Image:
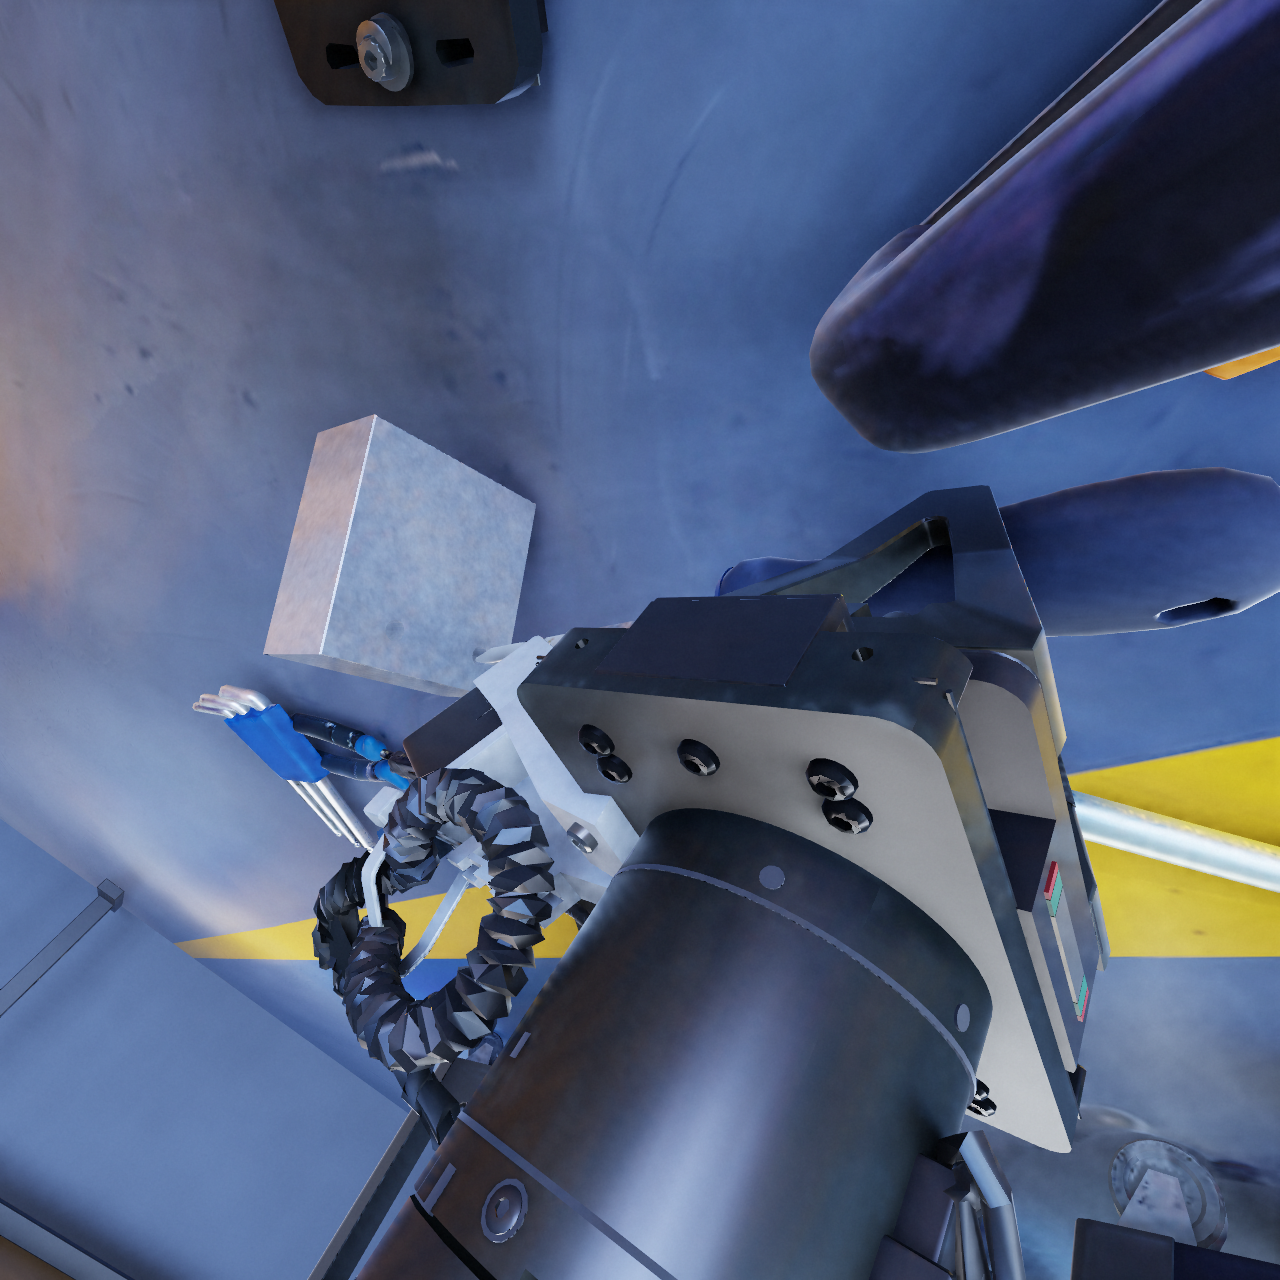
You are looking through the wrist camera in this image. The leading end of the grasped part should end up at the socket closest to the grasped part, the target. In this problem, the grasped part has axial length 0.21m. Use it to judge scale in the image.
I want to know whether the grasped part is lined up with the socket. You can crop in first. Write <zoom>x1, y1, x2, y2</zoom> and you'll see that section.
<zoom>410, 600, 510, 700</zoom>
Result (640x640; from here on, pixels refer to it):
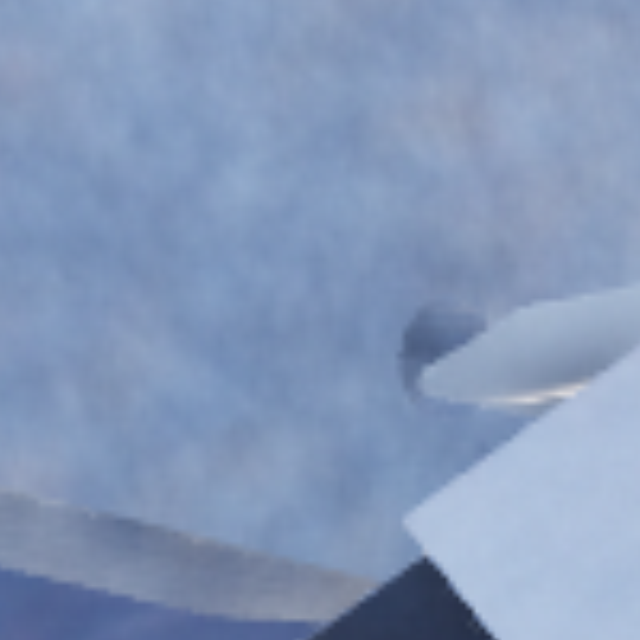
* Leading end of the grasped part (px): (428, 381)
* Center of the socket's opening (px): (447, 358)
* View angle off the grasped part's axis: 44°
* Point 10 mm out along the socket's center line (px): (572, 359)
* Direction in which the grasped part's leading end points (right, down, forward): [-0.83, 0.12, 0.55]
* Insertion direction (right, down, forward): [-0.80, 0.01, 0.60]

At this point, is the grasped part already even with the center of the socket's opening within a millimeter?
No
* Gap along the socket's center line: 7.7 mm
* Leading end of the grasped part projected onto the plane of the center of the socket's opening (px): (332, 381)

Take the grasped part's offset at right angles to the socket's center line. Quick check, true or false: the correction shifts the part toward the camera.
False

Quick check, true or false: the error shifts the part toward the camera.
True

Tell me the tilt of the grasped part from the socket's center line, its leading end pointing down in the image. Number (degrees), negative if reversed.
7

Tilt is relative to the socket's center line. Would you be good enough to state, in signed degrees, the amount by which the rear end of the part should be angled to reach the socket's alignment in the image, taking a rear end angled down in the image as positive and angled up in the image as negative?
+7°
